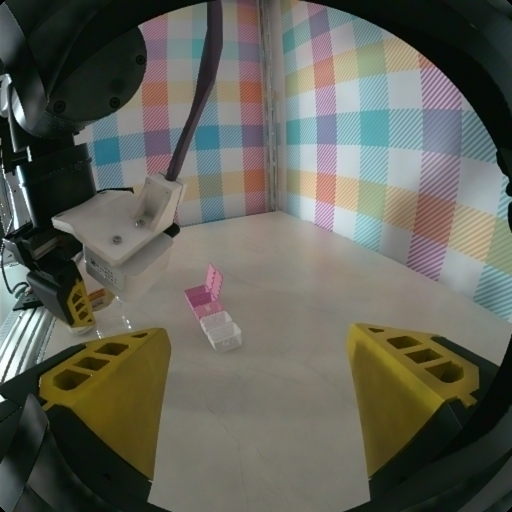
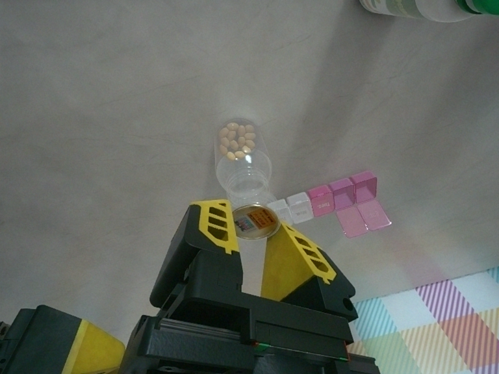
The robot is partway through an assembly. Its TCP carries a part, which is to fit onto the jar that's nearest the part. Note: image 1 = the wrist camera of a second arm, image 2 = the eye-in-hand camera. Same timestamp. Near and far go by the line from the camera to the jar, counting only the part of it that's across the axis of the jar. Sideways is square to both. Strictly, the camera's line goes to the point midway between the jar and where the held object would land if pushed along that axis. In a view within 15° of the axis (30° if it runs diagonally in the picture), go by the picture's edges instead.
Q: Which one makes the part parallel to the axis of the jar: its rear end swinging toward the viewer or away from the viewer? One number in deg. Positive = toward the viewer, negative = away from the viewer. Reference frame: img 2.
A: -1
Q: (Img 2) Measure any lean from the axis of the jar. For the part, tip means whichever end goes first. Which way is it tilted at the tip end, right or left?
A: right
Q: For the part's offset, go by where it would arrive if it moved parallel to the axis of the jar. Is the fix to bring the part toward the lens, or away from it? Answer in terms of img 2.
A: Away from the lens, 2 mm.
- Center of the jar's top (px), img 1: (111, 323)
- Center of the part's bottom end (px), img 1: (104, 310)
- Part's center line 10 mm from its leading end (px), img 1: (100, 302)
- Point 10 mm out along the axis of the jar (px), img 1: (107, 315)
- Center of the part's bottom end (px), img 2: (252, 208)
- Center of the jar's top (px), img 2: (249, 195)
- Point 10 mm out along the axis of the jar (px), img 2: (250, 204)
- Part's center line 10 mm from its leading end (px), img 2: (252, 218)
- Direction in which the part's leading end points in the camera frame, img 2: [-0.03, -0.64, 0.77]
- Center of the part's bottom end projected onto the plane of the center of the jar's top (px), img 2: (249, 193)
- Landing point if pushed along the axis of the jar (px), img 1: (109, 323)
